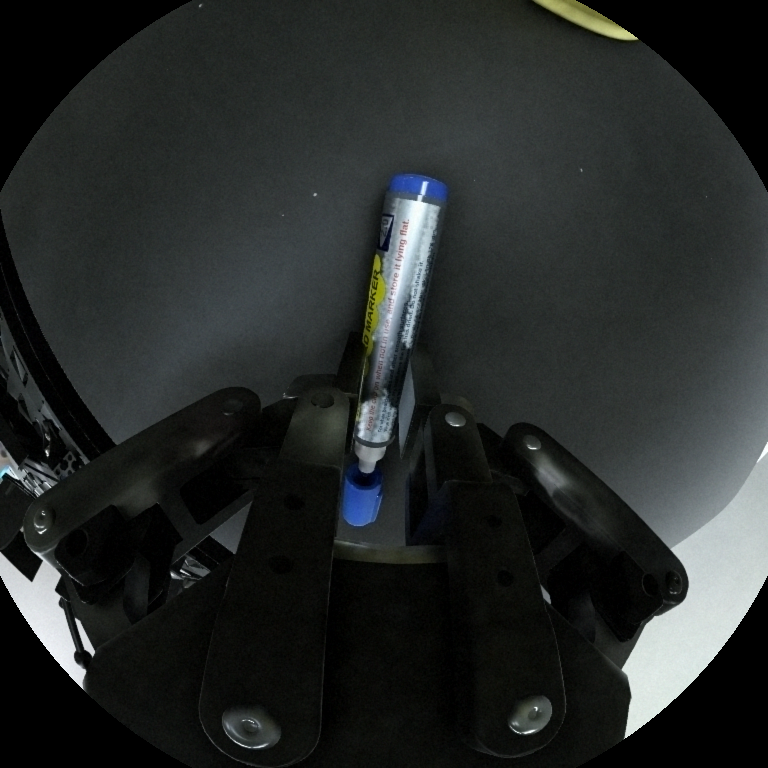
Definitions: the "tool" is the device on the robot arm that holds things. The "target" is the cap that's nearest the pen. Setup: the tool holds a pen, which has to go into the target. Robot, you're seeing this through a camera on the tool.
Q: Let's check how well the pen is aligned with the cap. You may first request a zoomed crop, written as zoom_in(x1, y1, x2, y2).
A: zoom_in(320, 420, 420, 520)
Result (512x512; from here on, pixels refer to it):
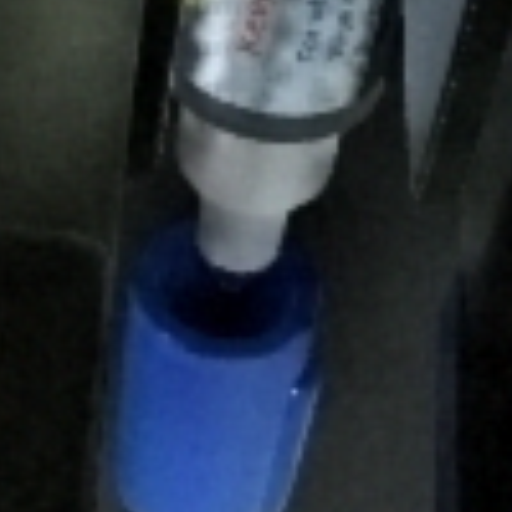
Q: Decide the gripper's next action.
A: It's lined up and straight, so guide it straight in.
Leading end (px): [229, 286]
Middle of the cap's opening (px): [226, 283]
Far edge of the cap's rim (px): [235, 231]
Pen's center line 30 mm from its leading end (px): [275, 40]
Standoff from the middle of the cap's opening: 2.0 mm
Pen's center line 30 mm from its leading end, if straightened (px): [272, 37]
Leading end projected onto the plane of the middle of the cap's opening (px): [227, 299]
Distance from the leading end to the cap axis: 2.0 mm
